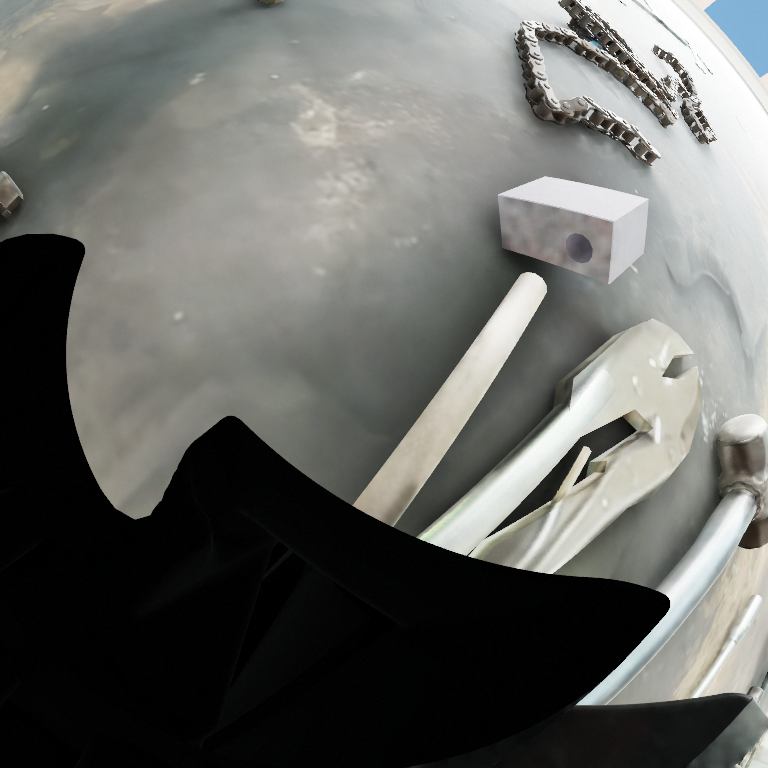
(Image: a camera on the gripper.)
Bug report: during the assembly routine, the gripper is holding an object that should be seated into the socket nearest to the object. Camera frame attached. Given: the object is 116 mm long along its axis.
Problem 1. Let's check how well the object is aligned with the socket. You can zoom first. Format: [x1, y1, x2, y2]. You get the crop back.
[440, 150, 650, 360]
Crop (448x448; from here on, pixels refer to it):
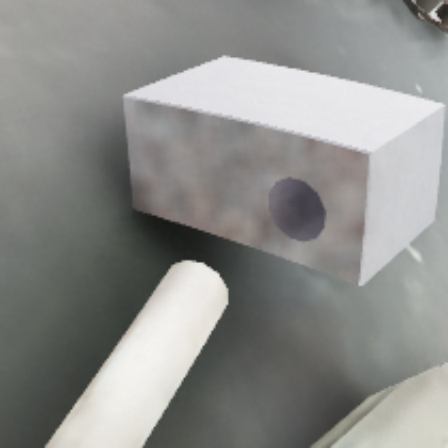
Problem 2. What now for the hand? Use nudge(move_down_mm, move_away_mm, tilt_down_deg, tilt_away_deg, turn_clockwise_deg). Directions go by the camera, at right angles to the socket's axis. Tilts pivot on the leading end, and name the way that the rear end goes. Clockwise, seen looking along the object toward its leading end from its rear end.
nudge(-1.1, -4.1, -15, 4, 0)
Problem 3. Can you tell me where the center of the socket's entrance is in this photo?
(296, 210)
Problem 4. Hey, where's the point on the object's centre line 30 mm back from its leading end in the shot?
(113, 418)
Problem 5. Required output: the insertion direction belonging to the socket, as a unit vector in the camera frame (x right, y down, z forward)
[0.78, -0.53, 0.33]
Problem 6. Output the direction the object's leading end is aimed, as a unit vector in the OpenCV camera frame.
[0.59, -0.71, 0.38]
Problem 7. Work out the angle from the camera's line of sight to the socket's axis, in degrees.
36°
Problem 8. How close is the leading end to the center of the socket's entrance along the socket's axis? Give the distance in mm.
25.6 mm
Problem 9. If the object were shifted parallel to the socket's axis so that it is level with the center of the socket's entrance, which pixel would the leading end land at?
(284, 226)
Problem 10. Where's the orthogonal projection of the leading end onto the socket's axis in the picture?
(211, 266)
